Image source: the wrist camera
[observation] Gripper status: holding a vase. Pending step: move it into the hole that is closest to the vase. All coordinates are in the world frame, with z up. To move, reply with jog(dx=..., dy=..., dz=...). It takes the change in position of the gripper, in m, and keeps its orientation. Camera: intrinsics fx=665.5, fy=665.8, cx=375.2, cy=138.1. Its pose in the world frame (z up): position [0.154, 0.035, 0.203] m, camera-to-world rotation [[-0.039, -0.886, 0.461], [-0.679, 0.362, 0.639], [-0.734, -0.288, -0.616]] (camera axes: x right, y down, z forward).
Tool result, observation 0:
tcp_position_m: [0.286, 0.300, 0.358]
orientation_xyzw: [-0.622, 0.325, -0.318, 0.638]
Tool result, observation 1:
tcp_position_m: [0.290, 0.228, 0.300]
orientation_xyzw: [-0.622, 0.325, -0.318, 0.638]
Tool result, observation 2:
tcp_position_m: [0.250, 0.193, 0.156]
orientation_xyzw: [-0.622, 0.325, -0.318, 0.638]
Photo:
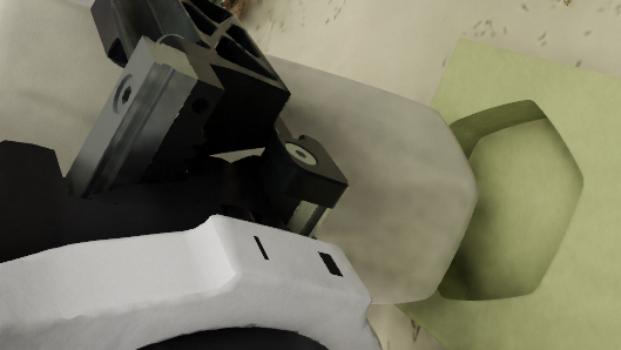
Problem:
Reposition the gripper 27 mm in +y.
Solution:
jog(dx=0.000, dy=0.027, dz=0.000)
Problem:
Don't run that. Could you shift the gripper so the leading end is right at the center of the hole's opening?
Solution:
jog(dx=-0.001, dy=-0.026, dz=-0.020)
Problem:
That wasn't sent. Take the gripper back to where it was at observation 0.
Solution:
jog(dx=0.036, dy=0.107, dz=0.202)
